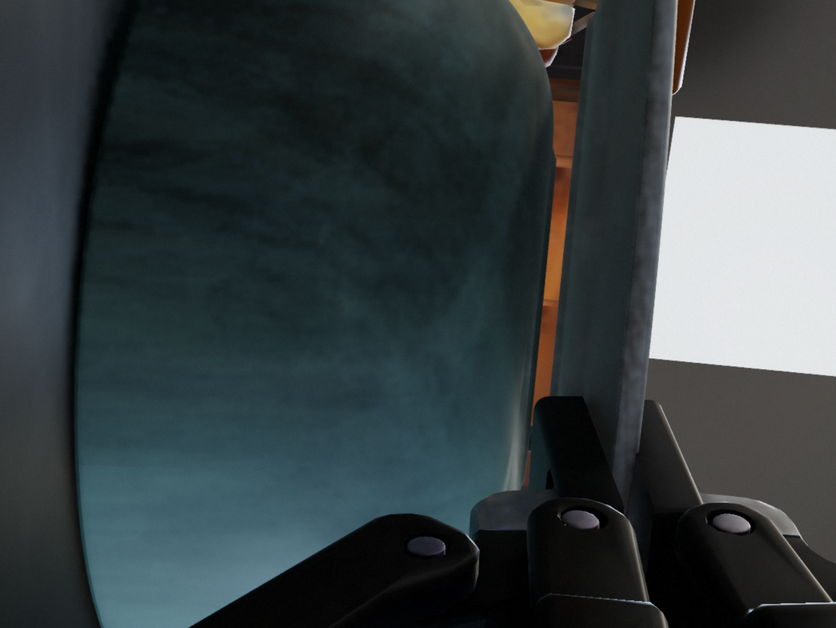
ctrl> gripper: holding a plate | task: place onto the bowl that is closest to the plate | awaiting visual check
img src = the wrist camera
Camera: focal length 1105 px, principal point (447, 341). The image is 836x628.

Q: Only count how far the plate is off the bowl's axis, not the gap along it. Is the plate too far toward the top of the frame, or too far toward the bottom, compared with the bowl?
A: Too far toward the top
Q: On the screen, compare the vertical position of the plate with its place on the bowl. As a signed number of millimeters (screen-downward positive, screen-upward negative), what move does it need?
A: +1.2 mm
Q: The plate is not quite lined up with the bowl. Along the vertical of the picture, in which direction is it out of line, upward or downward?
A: Upward
